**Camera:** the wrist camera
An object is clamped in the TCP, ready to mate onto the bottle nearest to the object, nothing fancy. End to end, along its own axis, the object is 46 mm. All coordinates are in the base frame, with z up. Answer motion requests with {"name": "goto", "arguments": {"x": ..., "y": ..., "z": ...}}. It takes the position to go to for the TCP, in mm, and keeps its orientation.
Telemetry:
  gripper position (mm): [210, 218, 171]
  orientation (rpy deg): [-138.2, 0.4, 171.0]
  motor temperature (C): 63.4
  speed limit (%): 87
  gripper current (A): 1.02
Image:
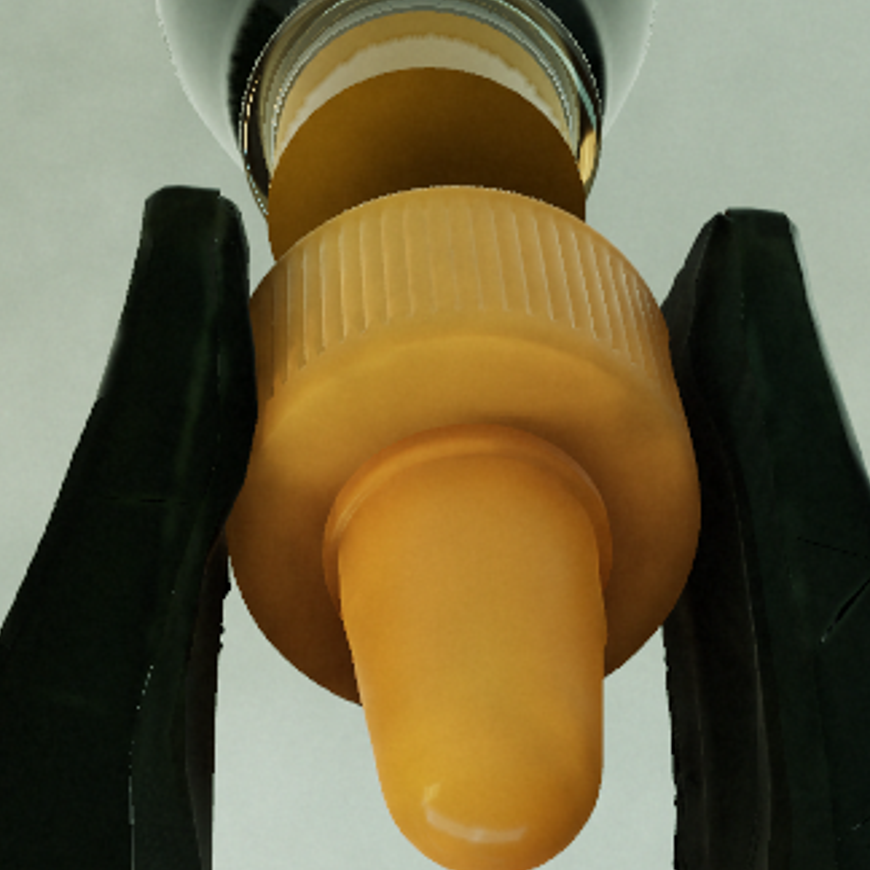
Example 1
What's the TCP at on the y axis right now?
218
